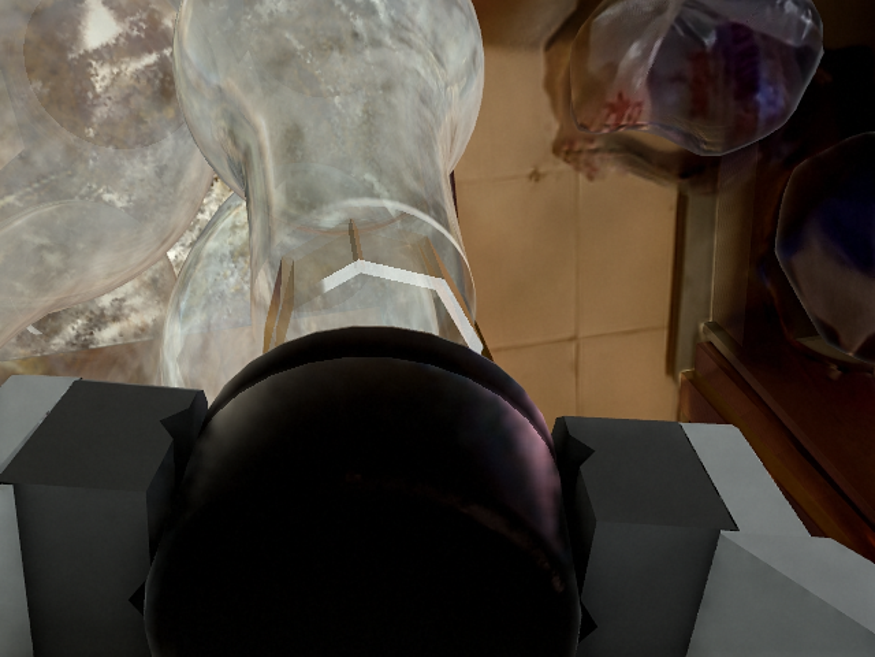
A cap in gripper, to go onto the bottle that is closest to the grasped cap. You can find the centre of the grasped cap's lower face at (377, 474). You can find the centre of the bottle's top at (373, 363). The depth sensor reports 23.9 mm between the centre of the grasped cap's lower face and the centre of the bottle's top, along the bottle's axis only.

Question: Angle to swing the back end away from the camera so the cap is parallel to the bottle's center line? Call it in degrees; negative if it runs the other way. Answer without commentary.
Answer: -5

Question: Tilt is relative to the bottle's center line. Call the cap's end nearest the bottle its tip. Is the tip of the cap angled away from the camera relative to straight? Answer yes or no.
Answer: no

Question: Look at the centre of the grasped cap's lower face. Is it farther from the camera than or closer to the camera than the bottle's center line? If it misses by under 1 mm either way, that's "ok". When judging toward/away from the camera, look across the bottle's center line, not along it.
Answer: closer

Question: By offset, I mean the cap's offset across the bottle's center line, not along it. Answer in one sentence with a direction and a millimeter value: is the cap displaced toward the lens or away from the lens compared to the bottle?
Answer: It is displaced 2.4 mm toward the lens.

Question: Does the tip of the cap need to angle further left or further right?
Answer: Further left

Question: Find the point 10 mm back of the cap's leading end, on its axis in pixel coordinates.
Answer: (369, 565)

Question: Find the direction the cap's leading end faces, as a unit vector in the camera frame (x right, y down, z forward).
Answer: [0.00, -0.53, 0.85]

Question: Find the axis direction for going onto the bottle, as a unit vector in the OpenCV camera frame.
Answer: [-0.15, -0.43, 0.89]

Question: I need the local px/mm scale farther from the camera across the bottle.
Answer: 8.0

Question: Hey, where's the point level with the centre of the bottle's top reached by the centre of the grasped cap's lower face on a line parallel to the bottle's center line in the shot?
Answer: (358, 345)

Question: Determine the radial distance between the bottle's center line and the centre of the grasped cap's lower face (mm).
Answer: 2.7
